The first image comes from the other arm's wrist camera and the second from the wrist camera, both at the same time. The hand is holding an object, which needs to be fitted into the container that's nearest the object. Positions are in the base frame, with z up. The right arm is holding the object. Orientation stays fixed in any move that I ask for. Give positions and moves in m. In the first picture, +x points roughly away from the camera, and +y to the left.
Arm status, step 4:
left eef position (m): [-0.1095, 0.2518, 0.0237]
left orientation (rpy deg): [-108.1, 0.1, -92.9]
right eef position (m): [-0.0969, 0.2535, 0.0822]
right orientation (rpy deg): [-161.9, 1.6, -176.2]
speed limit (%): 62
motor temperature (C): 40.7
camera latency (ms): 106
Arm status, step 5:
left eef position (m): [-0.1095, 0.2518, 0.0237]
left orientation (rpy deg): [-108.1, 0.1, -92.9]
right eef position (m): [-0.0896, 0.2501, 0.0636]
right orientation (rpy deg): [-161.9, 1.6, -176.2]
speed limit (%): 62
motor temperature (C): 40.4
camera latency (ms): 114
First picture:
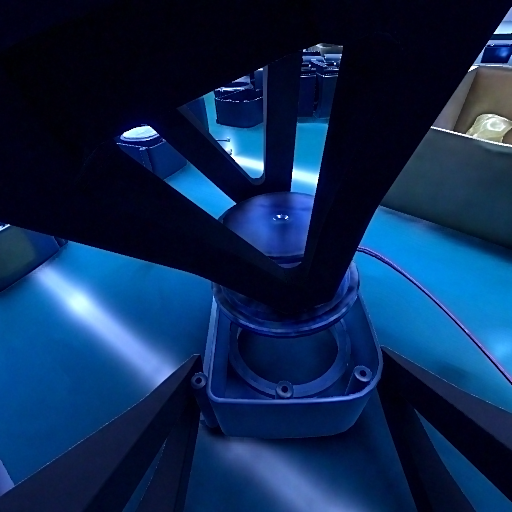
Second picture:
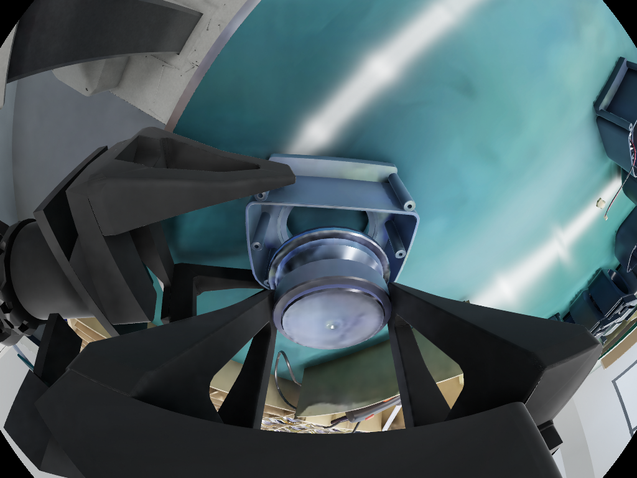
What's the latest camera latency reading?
114 ms

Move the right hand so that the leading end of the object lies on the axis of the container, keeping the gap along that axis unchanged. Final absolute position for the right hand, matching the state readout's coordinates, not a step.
[-0.0888, 0.2473, 0.0636]

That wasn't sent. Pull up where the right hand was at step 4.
[-0.0969, 0.2535, 0.0822]
